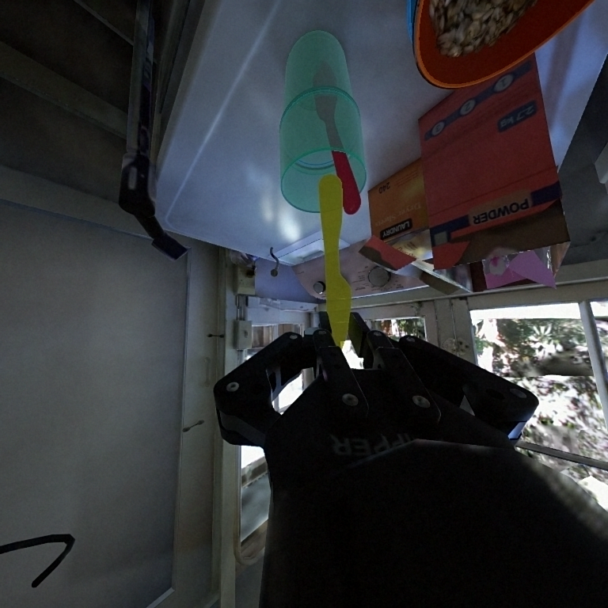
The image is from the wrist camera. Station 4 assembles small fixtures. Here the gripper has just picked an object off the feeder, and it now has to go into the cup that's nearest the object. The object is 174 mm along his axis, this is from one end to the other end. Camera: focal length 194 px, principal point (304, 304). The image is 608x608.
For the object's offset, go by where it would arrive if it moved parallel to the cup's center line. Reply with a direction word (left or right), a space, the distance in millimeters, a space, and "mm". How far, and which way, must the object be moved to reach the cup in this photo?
left 7.1 mm

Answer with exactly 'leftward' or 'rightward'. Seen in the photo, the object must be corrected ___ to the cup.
leftward

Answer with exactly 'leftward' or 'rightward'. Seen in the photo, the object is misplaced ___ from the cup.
rightward

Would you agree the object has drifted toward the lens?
Yes

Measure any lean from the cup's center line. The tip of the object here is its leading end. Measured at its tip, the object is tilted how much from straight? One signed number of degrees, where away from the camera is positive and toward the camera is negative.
-5°

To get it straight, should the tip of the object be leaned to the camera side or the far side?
Lean it 5° to the far side.
